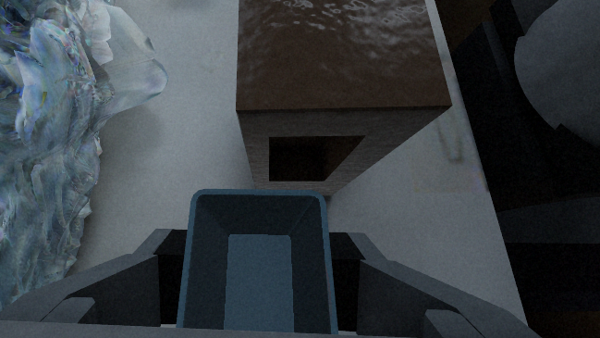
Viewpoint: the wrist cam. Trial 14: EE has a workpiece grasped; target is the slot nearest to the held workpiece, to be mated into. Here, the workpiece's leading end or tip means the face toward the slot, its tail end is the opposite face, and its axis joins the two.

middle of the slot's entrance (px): x=304, y=164
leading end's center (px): x=258, y=217
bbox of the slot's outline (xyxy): [268, 135, 366, 181]
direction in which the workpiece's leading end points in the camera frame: [0.03, -0.90, 0.43]
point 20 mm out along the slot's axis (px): x=306, y=211
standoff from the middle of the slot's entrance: 25 mm
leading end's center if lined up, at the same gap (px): x=307, y=222
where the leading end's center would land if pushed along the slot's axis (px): x=258, y=148
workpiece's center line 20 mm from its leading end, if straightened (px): x=259, y=283

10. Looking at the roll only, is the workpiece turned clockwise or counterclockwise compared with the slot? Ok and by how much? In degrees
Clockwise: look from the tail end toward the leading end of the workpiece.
1° clockwise

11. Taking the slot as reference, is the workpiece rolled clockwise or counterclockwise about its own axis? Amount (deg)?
1° clockwise

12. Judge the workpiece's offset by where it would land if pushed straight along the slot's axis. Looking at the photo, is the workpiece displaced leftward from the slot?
Yes

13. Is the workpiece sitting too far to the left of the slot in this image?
Yes

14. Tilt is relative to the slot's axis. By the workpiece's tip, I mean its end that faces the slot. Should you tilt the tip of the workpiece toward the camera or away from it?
toward

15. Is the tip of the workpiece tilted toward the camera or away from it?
away

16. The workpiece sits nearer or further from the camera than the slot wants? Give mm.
Nearer, 24 mm.
